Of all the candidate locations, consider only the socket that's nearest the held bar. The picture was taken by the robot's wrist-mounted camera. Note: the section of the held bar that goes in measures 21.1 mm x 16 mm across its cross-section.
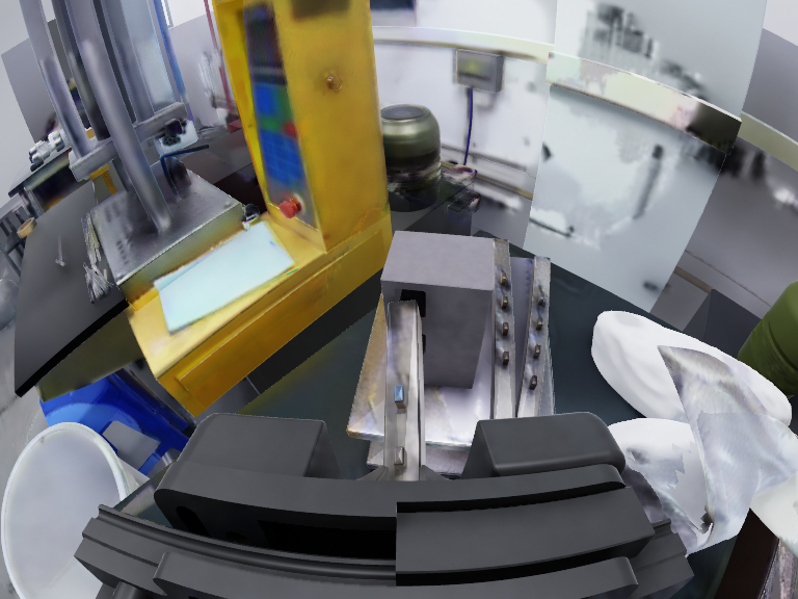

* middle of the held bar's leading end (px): (405, 311)
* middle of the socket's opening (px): (410, 303)
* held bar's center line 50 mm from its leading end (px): (405, 392)
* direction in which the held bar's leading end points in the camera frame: [0.00, -0.76, 0.64]
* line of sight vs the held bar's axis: 52°
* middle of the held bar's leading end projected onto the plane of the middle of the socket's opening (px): (406, 303)
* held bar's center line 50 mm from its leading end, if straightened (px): (387, 390)
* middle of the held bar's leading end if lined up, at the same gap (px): (408, 312)
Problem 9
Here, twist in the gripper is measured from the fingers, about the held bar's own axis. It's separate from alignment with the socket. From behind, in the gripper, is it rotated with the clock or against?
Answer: against
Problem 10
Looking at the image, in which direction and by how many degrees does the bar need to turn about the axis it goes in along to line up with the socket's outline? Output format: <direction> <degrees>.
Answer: clockwise 7
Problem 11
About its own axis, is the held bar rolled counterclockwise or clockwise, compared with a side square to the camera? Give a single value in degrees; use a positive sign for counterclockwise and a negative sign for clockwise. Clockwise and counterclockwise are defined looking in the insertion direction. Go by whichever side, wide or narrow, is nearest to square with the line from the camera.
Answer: 9
